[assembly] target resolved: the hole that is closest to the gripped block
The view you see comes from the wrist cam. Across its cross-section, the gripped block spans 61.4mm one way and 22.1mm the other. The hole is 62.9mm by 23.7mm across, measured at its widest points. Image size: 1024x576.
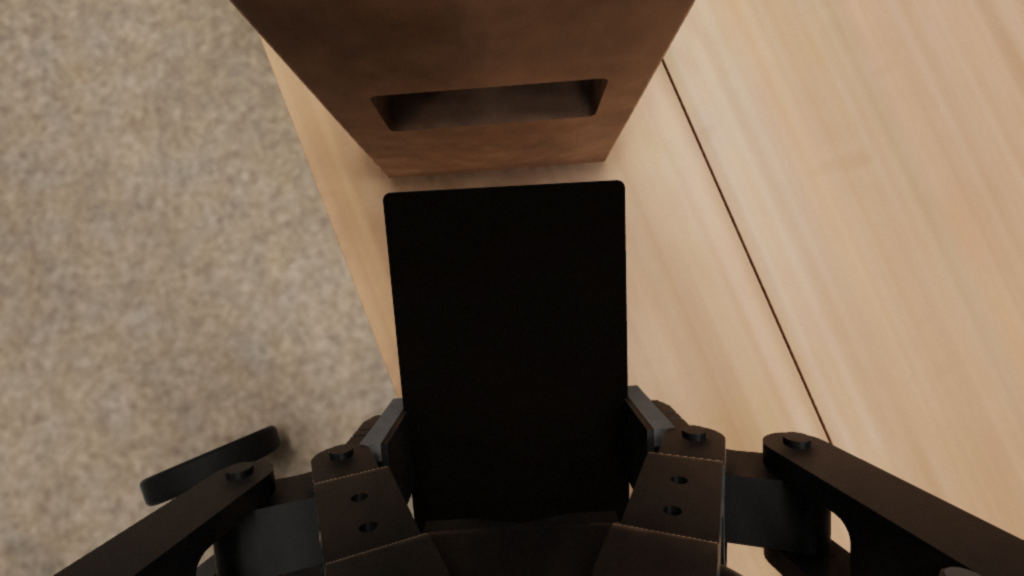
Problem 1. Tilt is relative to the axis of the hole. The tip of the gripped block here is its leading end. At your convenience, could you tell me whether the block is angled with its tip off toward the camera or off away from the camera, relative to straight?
Toward
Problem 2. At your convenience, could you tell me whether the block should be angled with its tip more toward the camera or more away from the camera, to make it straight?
Away
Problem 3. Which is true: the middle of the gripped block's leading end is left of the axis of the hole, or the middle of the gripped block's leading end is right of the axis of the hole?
right
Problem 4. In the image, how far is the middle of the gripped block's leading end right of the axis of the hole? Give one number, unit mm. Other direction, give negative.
2
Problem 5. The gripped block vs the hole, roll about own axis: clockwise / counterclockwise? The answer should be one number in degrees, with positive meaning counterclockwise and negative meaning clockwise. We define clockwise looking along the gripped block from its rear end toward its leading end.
0
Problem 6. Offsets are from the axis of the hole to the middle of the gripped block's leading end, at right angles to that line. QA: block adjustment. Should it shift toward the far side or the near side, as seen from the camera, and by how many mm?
Far side, 5 mm
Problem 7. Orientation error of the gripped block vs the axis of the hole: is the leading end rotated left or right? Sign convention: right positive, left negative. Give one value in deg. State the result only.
1
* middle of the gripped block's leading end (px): (503, 187)
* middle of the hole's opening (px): (491, 107)
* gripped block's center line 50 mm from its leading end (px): (513, 363)
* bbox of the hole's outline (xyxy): [368, 77, 609, 131]
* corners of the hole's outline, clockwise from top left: (368, 96), (609, 77), (594, 116), (391, 131)
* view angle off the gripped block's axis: 88°
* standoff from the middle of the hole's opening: 25 mm
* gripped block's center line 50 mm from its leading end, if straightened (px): (518, 373)
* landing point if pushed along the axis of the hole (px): (496, 99)
